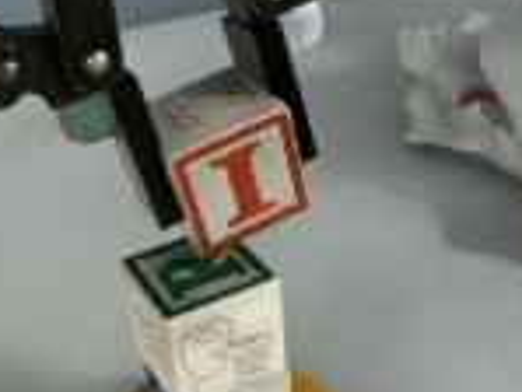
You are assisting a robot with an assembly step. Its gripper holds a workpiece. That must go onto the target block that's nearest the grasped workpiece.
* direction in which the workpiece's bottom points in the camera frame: [0.15, 0.69, 0.71]
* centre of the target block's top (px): (196, 267)
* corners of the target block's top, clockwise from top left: (117, 258), (224, 220), (282, 277), (165, 322)
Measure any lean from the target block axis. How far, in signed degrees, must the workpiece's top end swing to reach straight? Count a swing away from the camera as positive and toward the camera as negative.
+6°
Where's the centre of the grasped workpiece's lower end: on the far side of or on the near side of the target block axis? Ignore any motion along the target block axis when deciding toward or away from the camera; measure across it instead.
far side
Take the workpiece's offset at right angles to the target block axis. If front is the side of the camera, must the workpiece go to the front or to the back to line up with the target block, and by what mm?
To the front, 18.2 mm.
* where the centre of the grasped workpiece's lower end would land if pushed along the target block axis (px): (235, 223)
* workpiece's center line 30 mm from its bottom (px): (204, 107)
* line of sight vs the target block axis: 55°
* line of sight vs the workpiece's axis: 54°
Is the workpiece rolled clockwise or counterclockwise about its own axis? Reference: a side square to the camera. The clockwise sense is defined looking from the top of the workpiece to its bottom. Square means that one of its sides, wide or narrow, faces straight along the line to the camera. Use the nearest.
counterclockwise
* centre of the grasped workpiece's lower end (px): (233, 205)
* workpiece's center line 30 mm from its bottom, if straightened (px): (225, 98)
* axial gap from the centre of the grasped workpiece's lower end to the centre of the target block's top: 5.4 mm
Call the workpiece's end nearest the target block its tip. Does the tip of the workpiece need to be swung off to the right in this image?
No.
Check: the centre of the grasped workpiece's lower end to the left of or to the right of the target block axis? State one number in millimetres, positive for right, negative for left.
10.8
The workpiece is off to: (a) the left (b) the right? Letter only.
b
